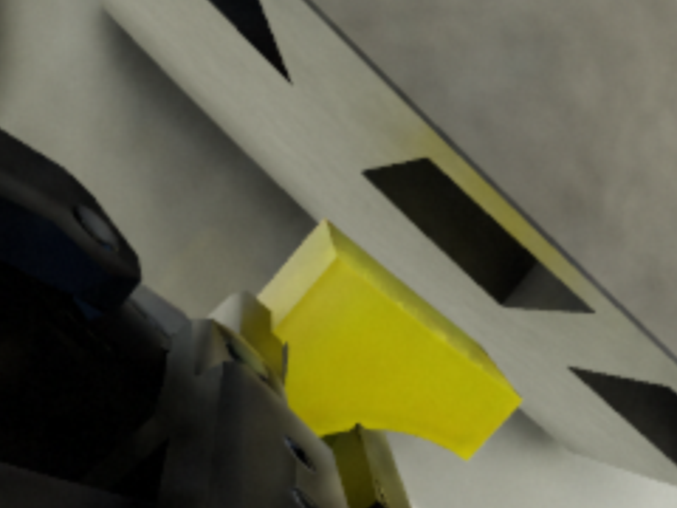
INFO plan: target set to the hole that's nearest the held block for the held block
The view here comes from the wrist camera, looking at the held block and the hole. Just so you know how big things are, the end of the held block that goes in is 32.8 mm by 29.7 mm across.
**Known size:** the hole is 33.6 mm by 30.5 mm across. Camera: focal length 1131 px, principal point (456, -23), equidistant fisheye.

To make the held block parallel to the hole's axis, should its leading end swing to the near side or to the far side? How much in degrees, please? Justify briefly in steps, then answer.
If it were straight, the held block would be seen about 80° from end-on
It's seen about 96° from end-on
Its back end leans 96 - 80 = 16° to the far side, so its leading end points to the near side
Answer: Far side, 16 deg
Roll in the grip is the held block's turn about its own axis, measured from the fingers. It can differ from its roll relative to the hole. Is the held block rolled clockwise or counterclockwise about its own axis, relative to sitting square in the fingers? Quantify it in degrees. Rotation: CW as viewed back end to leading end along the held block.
Counterclockwise, 1 deg
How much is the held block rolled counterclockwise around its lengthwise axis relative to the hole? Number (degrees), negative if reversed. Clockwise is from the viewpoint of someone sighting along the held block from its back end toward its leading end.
+1
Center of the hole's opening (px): (469, 239)
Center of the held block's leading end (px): (418, 300)
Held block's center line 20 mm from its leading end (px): (321, 410)
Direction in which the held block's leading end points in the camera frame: [0.65, -0.75, 0.14]
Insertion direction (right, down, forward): [0.63, -0.66, 0.40]
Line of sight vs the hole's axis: 76 deg
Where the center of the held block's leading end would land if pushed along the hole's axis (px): (472, 237)
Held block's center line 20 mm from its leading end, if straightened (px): (318, 413)
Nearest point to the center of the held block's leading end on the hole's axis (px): (415, 301)
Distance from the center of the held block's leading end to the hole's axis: 2.0 mm
